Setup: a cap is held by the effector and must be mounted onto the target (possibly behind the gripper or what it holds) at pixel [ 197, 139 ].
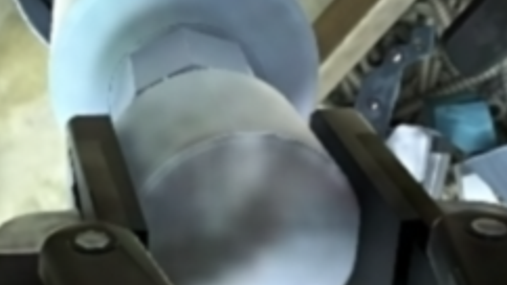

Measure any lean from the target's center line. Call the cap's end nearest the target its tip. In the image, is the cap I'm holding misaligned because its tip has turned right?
No
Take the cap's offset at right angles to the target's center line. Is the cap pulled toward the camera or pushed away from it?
pulled
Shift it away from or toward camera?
Away
